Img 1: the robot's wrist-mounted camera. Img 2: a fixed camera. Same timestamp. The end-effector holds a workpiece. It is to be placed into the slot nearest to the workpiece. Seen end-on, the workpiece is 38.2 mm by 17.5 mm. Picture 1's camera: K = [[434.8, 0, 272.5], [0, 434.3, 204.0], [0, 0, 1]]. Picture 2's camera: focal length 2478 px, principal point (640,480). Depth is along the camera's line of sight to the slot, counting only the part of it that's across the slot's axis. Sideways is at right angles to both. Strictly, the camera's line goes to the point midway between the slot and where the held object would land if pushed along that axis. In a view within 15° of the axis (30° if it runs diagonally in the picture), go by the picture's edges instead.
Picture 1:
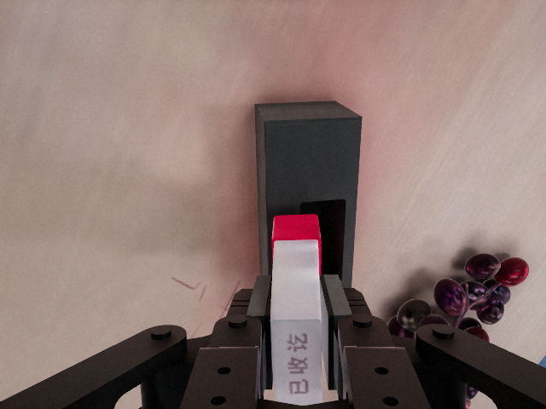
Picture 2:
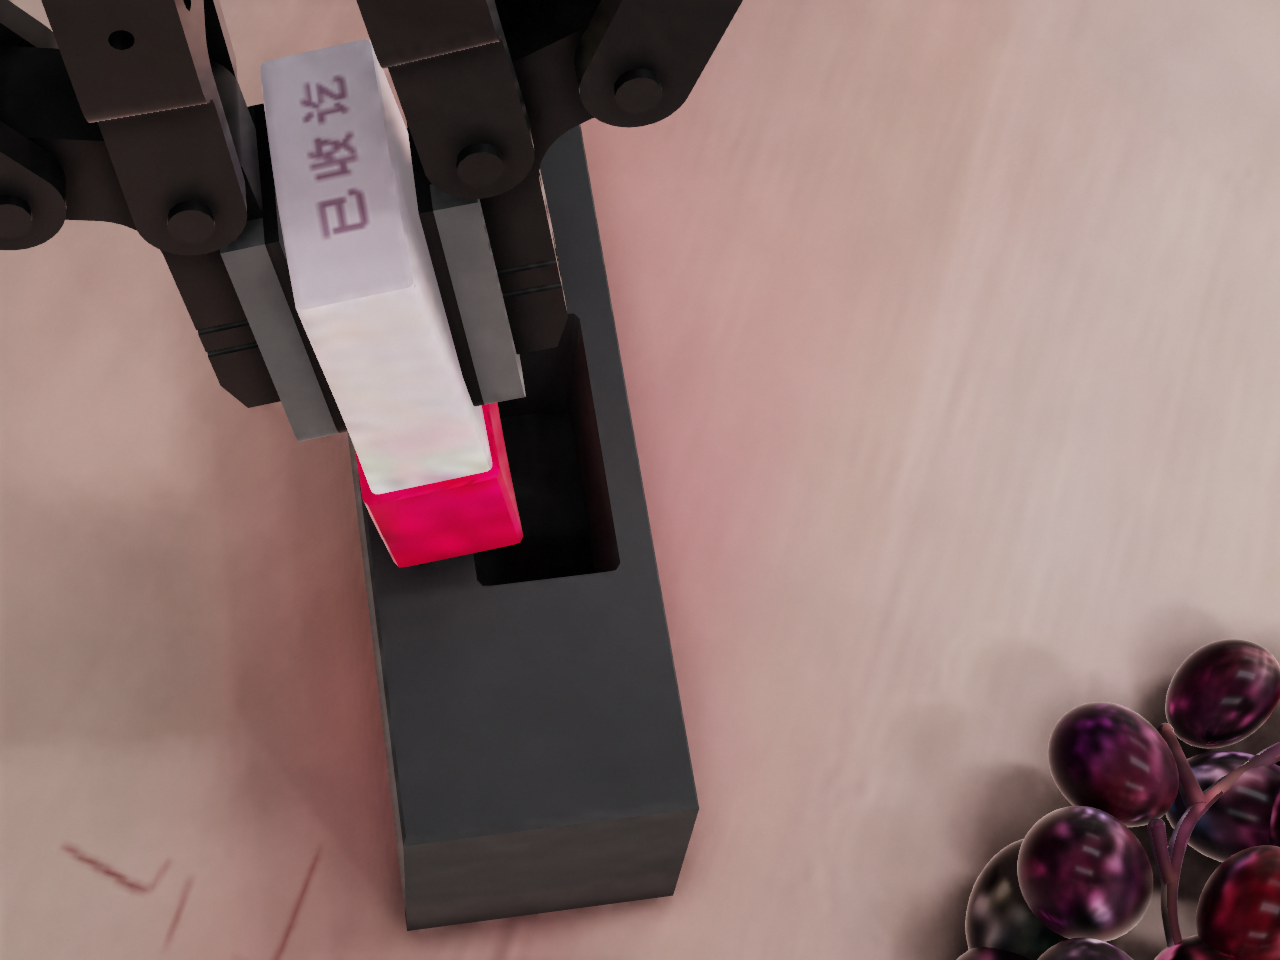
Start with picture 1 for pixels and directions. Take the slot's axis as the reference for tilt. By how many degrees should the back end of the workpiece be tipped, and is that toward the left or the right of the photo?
9°, toward the right.

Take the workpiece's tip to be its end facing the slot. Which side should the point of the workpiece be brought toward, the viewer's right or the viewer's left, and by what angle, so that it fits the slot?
The viewer's left, 9°

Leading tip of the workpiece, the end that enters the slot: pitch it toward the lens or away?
Toward the lens

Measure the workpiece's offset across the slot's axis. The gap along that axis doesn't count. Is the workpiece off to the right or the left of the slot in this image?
The left

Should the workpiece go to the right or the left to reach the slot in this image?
The right

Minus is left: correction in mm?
11.9 mm
